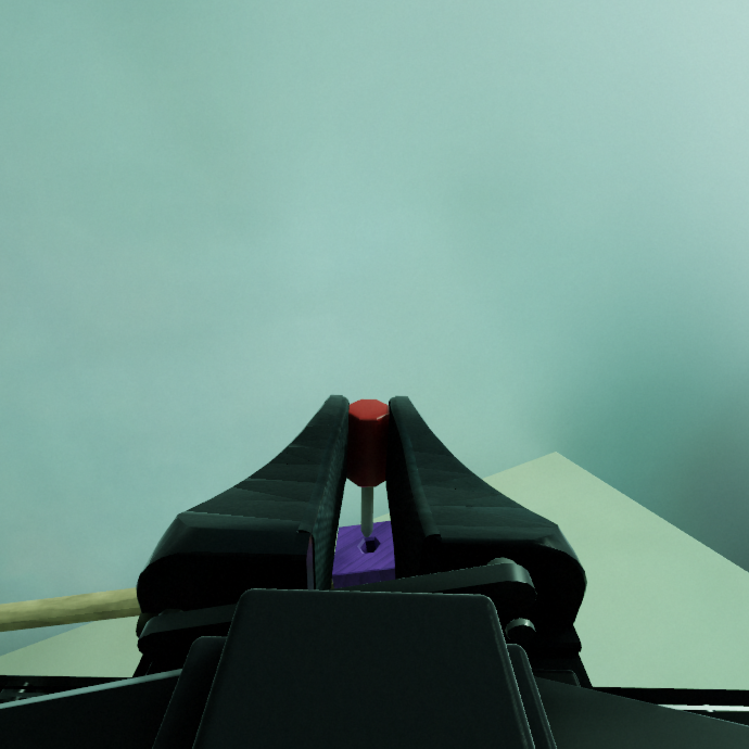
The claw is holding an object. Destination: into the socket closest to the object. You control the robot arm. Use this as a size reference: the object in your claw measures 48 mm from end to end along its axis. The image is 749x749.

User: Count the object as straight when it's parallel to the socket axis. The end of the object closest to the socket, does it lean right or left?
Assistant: It leans left.

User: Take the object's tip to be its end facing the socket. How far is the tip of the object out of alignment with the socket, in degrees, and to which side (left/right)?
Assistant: 10 degrees, left

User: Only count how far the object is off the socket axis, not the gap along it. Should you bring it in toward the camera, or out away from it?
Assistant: Out away from it

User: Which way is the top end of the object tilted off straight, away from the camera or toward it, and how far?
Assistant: Toward the camera, 6 degrees

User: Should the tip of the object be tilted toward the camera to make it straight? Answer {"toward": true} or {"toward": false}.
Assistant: {"toward": true}
